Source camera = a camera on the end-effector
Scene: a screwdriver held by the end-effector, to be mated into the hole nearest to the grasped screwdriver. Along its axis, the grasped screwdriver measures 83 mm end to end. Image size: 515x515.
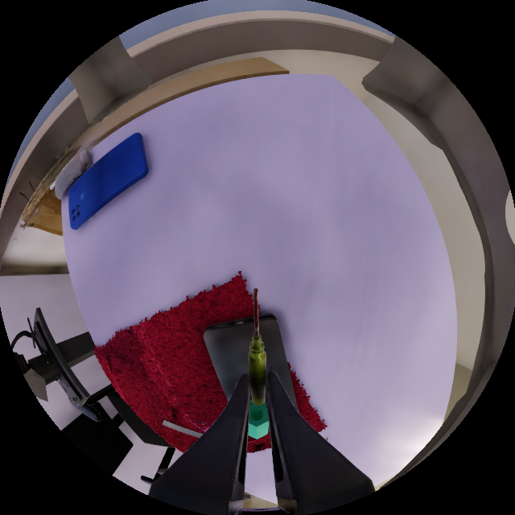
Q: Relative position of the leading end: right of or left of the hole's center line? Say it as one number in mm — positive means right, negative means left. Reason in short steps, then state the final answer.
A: Leading end at (258, 401), hole at (256, 414)
Gap along the axis ≈ 21.6 mm
Pushed straight in, it lands at (258, 412)
Its miss has a component of 2.2 px right
Scale that way ≈ 1.39 px/mm
Offset = 2.2 / 1.39 = 1.6 mm
Answer: 1.6
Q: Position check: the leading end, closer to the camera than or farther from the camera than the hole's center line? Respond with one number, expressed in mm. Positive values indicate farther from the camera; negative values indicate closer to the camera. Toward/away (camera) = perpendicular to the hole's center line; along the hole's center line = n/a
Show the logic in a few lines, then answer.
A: Leading end at (258, 401), hole at (256, 414)
Gap along the axis ≈ 21.6 mm
Pushed straight in, it lands at (258, 412)
Its miss has a component of 2.5 px farther from the camera
Scale that way ≈ 1.14 px/mm
Offset = 2.5 / 1.14 = 2.2 mm
Answer: 2.2
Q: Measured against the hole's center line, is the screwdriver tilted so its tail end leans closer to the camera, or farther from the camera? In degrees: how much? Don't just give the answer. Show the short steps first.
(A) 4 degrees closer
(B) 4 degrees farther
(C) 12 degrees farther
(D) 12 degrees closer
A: If it were straight, the screwdriver would be seen about 25° from end-on
It's seen about 29° from end-on
Its tail end leans 29 - 25 = 4° farther from the camera, so its leading end points closer to the camera
Answer: B
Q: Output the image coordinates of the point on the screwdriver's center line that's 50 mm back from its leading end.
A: (256, 350)
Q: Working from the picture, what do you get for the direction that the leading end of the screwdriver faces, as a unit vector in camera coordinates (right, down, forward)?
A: [0.02, 0.96, 0.27]
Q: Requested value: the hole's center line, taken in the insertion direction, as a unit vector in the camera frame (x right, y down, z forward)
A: [0.01, 0.94, 0.33]
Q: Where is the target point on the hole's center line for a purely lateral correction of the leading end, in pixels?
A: (256, 403)
